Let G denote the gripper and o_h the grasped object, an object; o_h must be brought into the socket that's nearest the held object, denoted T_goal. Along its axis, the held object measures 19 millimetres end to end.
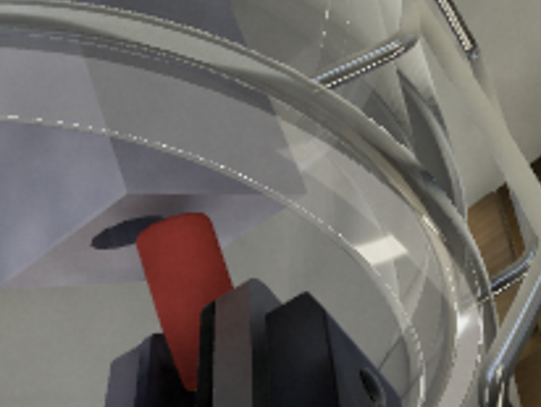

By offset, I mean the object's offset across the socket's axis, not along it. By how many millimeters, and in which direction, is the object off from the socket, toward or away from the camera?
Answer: 5.1 mm toward the camera
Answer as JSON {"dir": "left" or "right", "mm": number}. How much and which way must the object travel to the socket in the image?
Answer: {"dir": "left", "mm": 5.1}
